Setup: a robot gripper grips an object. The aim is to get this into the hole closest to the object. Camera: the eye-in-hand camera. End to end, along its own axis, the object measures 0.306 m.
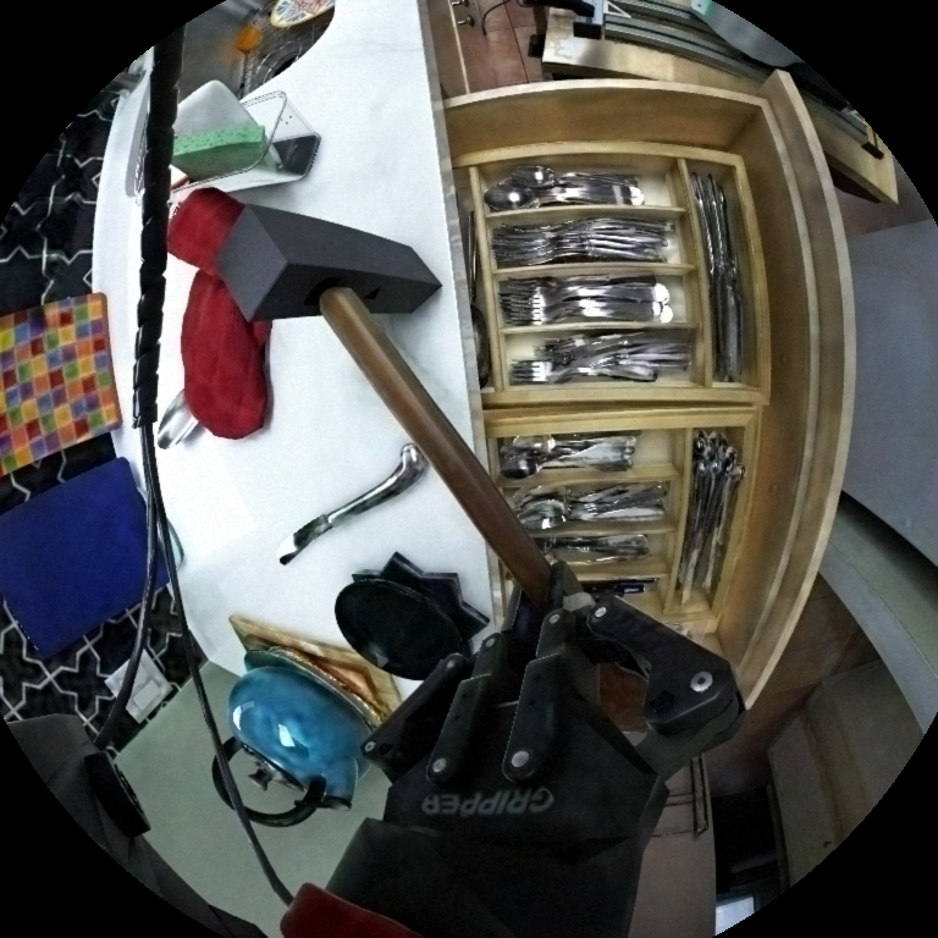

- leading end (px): [331, 294]
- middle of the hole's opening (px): [321, 292]
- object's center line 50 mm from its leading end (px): [396, 384]
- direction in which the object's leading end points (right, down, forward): [-0.58, -0.80, -0.16]
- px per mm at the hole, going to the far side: 1.1
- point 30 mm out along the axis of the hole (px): [358, 343]
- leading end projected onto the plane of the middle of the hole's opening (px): [328, 290]
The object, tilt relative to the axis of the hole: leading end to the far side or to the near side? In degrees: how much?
near side, 1.4°
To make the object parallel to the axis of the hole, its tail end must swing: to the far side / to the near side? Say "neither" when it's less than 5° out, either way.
neither
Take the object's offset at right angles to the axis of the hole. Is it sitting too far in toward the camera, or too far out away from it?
Too far out away from it
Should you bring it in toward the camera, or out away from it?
In toward the camera
